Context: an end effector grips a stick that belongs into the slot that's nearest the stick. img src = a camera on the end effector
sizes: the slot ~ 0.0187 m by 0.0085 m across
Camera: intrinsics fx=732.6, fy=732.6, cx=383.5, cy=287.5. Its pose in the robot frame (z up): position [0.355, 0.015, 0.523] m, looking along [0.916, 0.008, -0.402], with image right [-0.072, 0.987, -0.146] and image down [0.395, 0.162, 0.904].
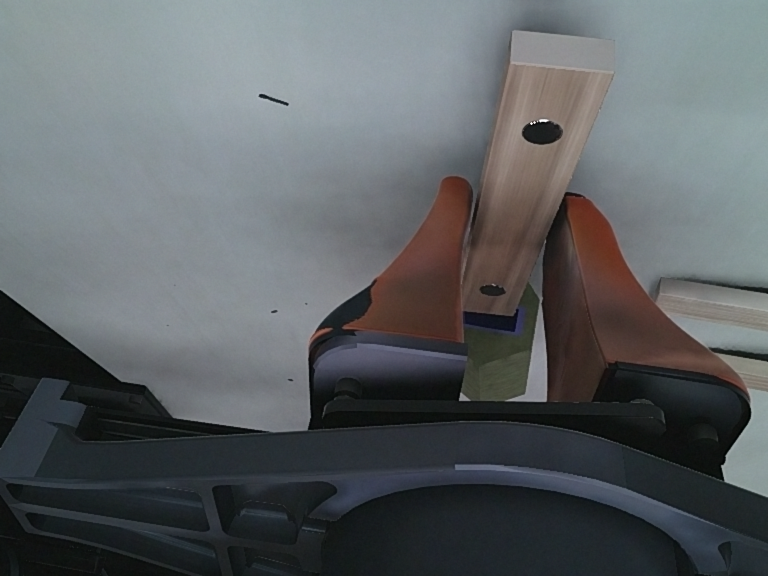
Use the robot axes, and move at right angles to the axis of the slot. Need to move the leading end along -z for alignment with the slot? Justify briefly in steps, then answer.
Move right ≈ 1.1 mm, along [-0.20, 0.97, -0.10]
Move farther from the camera ≈ 4.1 mm, along [0.02, -0.09, -1.00]
z: 1.1 × -0.1 + 4.1 × -1.0 = -4.2 mm
Answer: Yes

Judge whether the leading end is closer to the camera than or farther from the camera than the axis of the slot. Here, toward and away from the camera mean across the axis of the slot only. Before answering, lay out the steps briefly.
Leading end at (485, 302), slot at (488, 316)
Gap along the axis ≈ 20.4 mm
Pushed straight in, it lands at (485, 327)
Its miss has a component of 11.5 px closer to the camera
Scale that way ≈ 2.79 px/mm
Offset = 11.5 / 2.79 = 4.1 mm
Answer: Closer

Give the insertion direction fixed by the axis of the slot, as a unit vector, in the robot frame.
[0.98, 0.20, 0.00]

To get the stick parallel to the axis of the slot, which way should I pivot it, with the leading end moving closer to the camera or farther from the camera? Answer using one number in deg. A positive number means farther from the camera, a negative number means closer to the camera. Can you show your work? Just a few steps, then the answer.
Leading end at (485, 302)
50 mm back along its center line: (509, 223)
If it were straight, that would be at (484, 220)
The difference has a component of 2.2 px closer to the camera
At about 3.57 px/mm, that's 2.2 / 3.57 = 0.6 mm
Its rear end leans asin(0.6 / 50) = 1° that way, so its leading end points farther from the camera
Answer: -1

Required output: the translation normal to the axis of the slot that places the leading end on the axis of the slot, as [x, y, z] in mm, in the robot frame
[-0.1, 0.7, -4.2]

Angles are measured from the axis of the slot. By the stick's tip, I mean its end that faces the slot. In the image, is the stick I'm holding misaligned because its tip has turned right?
No

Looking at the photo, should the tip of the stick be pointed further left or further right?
It should be pointed further right.

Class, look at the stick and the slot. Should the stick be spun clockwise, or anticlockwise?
clockwise

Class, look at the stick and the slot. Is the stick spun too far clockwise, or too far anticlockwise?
anticlockwise

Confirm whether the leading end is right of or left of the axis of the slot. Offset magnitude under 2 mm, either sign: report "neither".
neither

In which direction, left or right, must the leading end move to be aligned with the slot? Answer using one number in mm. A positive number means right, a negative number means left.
1.1
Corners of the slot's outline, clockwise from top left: (463, 300), (518, 309), (514, 332), (458, 323)
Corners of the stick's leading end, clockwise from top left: (457, 288), (514, 295), (513, 317), (455, 310)
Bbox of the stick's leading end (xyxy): [455, 288, 514, 317]
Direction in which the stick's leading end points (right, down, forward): [0.01, 0.41, 0.91]
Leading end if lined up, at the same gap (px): (488, 290)
